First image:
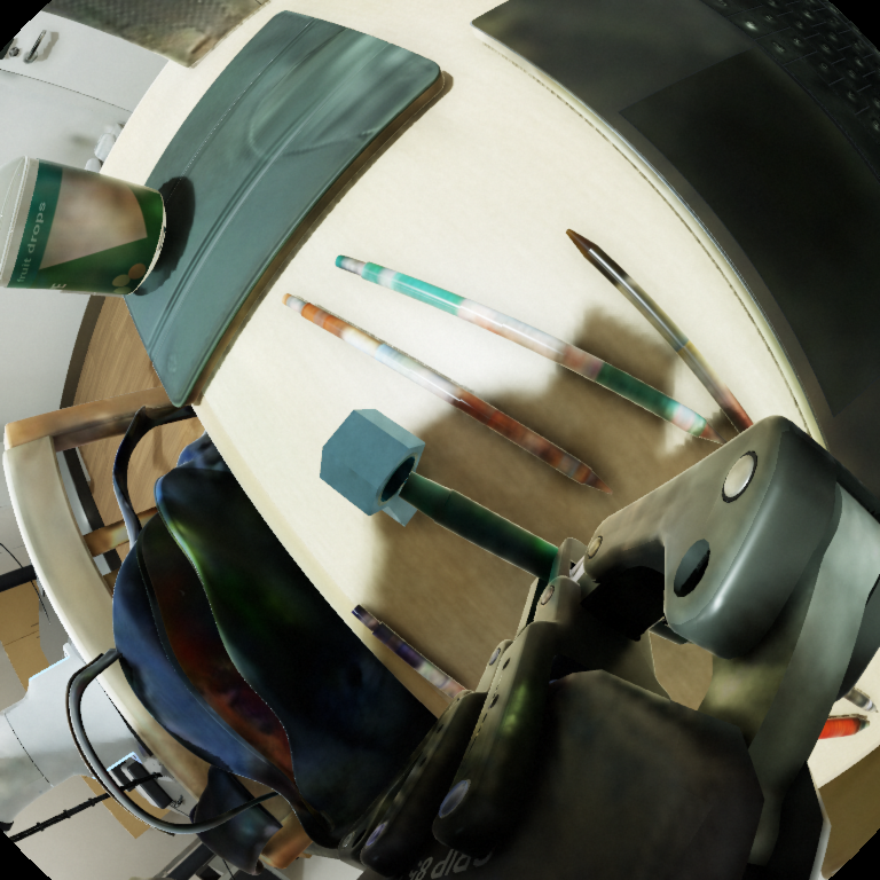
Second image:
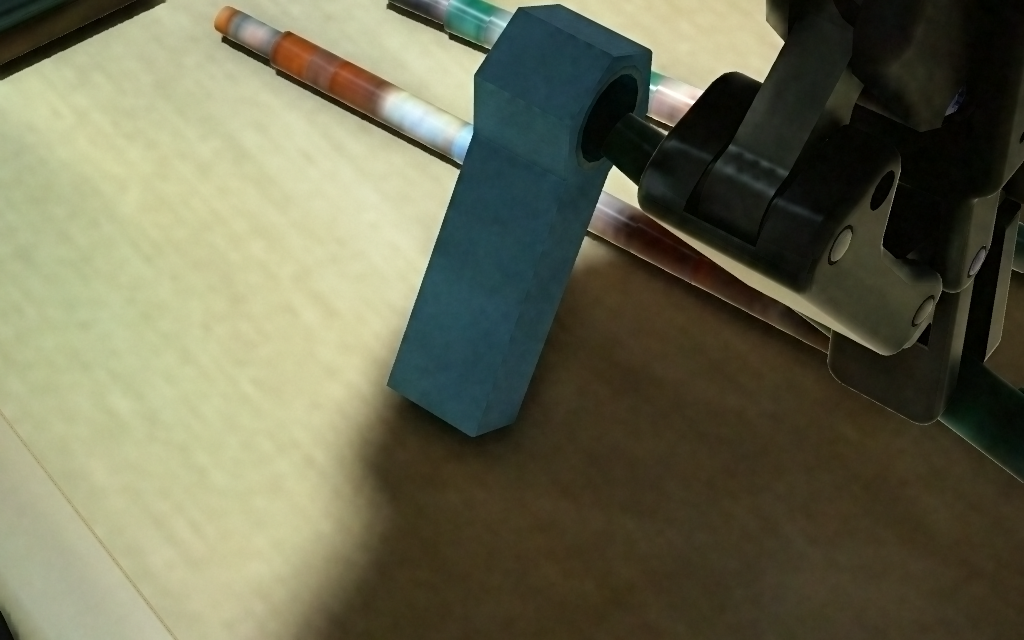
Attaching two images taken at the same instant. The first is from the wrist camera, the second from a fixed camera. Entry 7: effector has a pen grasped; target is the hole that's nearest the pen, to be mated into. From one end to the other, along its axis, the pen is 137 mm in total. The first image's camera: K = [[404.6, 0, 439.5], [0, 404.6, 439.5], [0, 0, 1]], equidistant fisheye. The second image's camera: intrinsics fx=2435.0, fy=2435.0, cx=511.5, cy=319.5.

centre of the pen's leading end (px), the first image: x=404, y=483
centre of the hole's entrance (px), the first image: x=398, y=479
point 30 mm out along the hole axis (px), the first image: x=479, y=536
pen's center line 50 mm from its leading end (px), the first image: x=539, y=558
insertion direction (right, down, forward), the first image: [-0.81, -0.54, 0.21]
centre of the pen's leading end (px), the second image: x=615, y=133
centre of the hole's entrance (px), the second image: x=609, y=118
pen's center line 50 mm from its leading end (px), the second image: x=842, y=302
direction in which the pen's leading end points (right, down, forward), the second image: [-0.77, -0.60, 0.22]
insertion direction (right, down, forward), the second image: [-0.79, -0.45, 0.41]
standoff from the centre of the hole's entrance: 2 mm
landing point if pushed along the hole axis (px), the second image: x=607, y=128
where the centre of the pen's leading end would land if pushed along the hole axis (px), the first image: x=399, y=480

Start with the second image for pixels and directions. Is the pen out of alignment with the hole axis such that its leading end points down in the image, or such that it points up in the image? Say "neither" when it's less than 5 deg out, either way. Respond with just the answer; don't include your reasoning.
up

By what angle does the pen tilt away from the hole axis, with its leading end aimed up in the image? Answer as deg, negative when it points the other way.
9

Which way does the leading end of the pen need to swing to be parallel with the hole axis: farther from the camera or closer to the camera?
farther

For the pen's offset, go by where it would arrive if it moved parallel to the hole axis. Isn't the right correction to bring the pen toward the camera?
Yes

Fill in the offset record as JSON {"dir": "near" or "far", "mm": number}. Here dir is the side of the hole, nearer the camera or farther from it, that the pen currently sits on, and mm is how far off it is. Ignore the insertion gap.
{"dir": "far", "mm": 1}
